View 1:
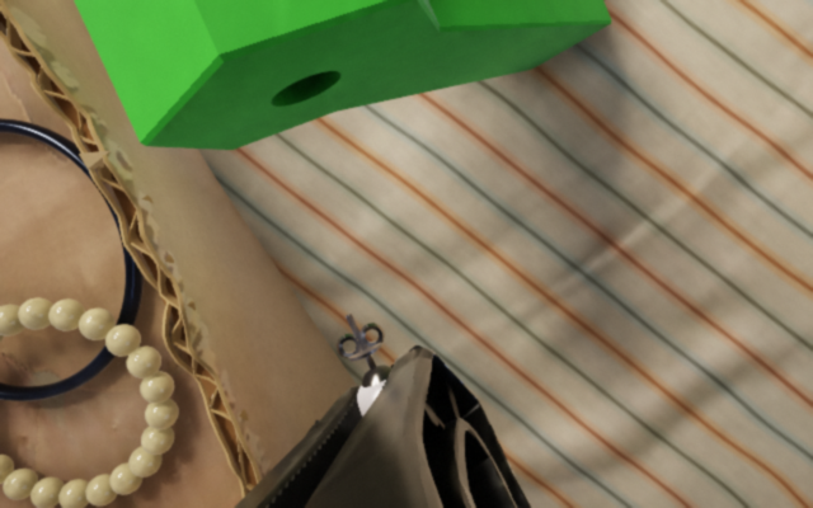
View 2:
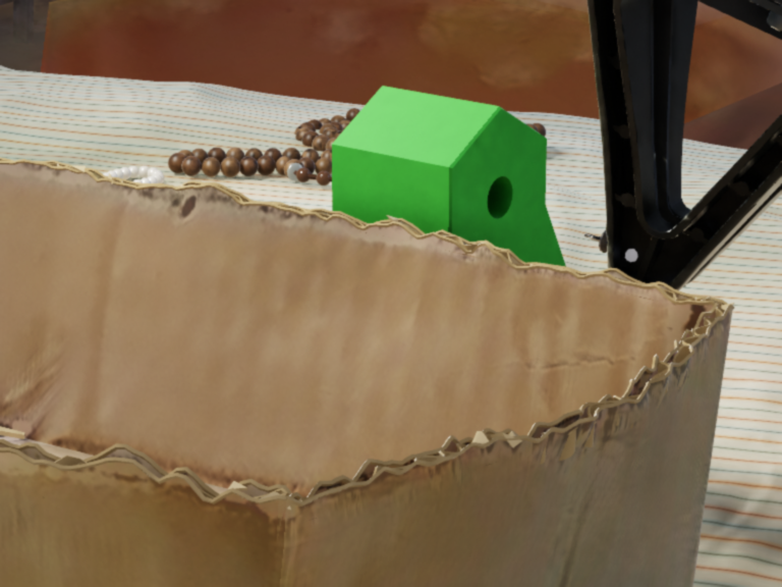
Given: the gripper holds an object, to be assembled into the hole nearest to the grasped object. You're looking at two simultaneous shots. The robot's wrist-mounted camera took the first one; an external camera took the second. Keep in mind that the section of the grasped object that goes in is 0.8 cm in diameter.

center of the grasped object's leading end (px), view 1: (347, 313)
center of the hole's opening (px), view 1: (306, 89)
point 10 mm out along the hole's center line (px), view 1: (340, 166)
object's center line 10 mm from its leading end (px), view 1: (380, 382)
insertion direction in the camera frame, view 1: [-0.40, -0.91, -0.06]
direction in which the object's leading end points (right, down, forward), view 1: [-0.41, -0.90, -0.13]
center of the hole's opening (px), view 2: (500, 197)
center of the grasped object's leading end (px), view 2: (584, 234)
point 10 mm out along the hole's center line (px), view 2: (538, 205)
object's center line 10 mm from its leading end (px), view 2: (625, 246)
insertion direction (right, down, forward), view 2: [-0.78, -0.19, 0.60]
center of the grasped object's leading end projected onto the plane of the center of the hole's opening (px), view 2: (478, 212)
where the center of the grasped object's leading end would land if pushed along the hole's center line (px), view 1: (259, 118)
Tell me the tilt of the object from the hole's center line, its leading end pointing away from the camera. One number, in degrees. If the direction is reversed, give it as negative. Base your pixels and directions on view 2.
-1
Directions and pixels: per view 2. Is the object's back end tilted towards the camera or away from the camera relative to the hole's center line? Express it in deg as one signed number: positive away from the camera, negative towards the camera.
1
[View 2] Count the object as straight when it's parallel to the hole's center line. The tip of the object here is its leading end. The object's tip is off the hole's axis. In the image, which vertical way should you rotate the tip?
Down
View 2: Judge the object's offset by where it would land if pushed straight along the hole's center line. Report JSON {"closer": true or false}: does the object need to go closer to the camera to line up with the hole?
{"closer": false}
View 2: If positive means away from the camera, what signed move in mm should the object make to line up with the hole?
+7 mm
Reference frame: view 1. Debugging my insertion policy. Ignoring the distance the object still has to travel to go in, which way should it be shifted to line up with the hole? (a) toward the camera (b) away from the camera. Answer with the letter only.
a
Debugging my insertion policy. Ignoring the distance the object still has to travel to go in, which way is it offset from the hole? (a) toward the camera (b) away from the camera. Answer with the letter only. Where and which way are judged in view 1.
b
